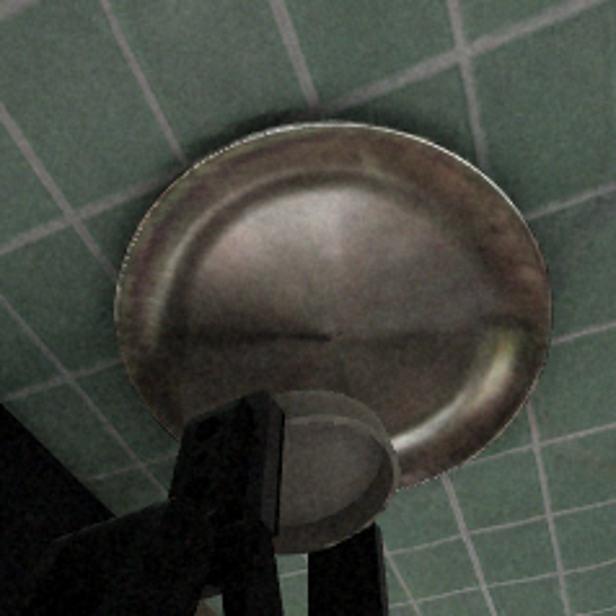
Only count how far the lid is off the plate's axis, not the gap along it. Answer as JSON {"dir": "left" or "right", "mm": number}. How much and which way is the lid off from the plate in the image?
{"dir": "left", "mm": 9.1}

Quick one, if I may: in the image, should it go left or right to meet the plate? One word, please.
right

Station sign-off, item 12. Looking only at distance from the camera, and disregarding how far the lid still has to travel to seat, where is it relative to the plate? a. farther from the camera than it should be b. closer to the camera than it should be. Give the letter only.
a

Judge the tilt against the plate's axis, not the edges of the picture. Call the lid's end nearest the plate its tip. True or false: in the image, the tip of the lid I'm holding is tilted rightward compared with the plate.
False

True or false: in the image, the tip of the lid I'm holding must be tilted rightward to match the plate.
True
